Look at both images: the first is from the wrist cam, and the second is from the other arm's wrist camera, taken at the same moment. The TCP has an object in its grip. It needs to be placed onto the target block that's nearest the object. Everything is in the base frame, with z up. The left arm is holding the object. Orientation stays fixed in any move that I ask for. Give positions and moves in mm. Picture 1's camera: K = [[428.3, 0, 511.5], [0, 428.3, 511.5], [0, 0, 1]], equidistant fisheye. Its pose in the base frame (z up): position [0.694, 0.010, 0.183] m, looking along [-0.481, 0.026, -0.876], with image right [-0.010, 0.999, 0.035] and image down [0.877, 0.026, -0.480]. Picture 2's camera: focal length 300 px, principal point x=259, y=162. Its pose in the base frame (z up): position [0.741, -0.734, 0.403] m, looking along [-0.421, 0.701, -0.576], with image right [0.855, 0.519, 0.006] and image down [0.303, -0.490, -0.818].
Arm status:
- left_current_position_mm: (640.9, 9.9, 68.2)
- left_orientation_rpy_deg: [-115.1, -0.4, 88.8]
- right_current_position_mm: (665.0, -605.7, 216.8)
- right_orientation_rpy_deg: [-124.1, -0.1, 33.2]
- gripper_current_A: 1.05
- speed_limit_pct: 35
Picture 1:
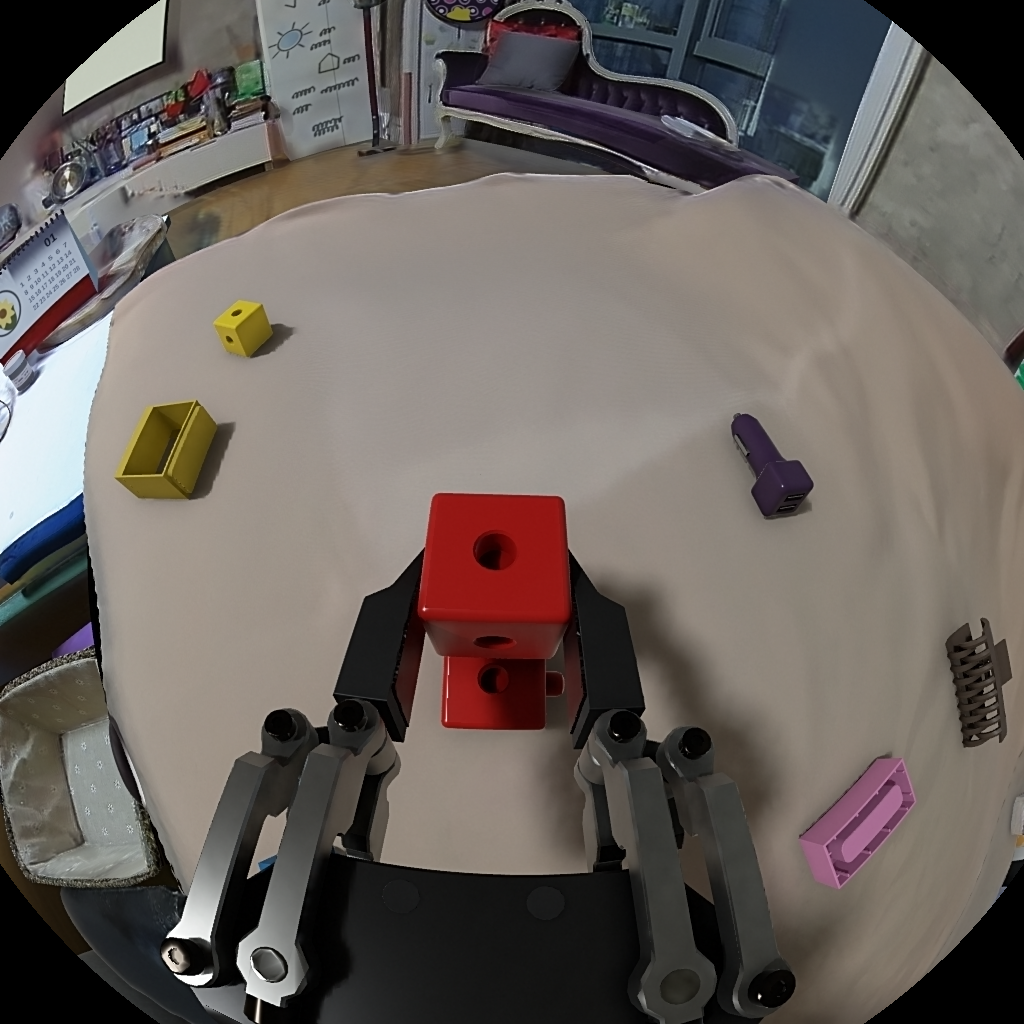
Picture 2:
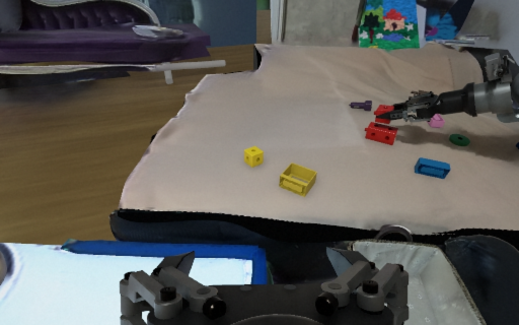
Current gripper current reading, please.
1.05 A
